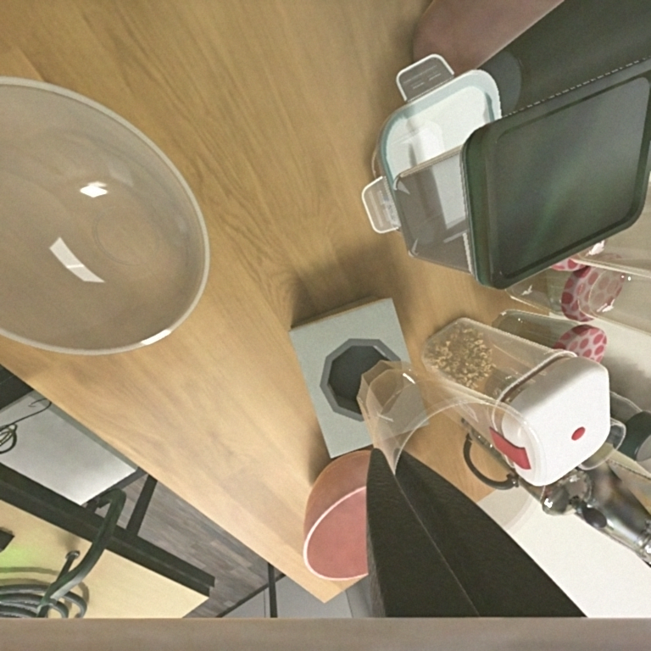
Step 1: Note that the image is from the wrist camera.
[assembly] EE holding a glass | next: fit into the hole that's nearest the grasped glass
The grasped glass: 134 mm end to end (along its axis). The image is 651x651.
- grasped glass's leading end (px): [389, 391]
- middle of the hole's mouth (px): [362, 379]
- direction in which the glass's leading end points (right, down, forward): [-0.06, -0.07, 1.00]

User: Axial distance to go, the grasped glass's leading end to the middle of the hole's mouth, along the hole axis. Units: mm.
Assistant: Hard to tell at this size: probably 0 to 25 mm. A closer look would settle it.
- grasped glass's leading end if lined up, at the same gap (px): [364, 381]
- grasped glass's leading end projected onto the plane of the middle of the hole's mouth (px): [387, 389]

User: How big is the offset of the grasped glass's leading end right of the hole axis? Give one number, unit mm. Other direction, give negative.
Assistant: 26.9

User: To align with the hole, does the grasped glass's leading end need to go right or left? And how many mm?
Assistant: 26.9 mm left

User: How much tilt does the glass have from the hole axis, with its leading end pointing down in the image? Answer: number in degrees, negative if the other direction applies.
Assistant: -1

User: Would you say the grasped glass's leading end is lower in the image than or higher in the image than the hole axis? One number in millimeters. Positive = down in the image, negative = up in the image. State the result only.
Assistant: 10.7

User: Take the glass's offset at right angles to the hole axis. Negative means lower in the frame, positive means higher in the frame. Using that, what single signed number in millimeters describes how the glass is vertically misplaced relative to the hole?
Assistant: -10.7 mm
